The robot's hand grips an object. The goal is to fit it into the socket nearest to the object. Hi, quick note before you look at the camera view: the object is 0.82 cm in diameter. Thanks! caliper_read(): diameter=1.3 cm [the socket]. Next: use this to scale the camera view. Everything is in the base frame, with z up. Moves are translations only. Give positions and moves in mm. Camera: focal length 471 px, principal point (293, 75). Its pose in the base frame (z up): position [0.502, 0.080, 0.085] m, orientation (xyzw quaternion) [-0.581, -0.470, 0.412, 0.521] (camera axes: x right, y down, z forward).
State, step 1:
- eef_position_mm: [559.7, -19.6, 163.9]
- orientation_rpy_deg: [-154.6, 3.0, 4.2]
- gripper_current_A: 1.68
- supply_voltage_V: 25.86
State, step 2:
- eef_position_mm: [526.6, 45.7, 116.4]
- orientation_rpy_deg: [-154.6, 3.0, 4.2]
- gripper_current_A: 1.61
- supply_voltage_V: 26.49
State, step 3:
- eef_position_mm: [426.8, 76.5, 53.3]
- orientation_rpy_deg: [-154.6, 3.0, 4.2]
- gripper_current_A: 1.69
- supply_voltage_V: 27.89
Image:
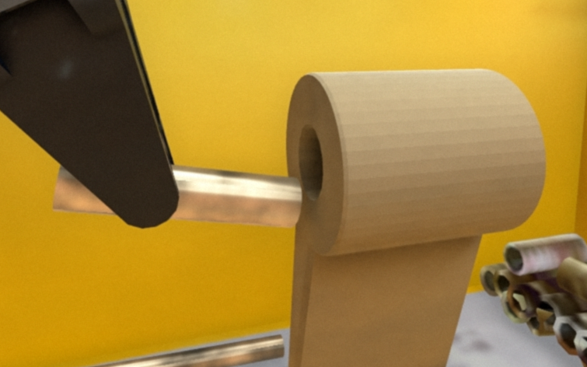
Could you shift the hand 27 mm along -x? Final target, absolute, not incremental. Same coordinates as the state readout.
[399.8, 76.5, 53.3]

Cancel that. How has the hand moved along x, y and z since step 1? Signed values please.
[-132.9, 96.1, -110.6]

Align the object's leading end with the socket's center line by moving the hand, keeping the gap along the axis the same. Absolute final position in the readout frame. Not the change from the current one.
[426.8, 76.5, 60.3]
